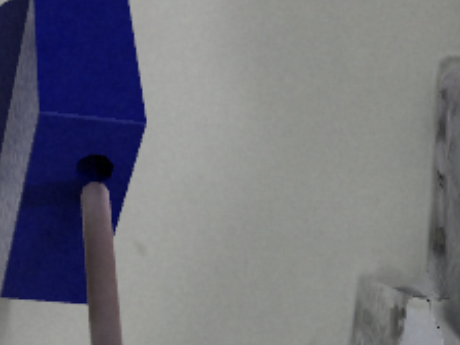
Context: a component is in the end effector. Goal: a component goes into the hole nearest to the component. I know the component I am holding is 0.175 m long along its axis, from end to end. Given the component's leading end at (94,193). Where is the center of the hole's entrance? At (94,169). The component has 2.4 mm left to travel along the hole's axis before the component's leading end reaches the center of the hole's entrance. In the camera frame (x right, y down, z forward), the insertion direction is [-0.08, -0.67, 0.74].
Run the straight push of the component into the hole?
Not yet. Swing the component's rear end 6 degrees to the far side, pivoting on its leading end. Shift the component 3 mm to the near side. Then guide it straight in.
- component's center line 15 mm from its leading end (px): (98,252)
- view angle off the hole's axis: 43 degrees
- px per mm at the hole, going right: 6.0
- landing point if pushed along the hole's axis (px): (93,183)
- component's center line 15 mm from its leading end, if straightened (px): (100,259)
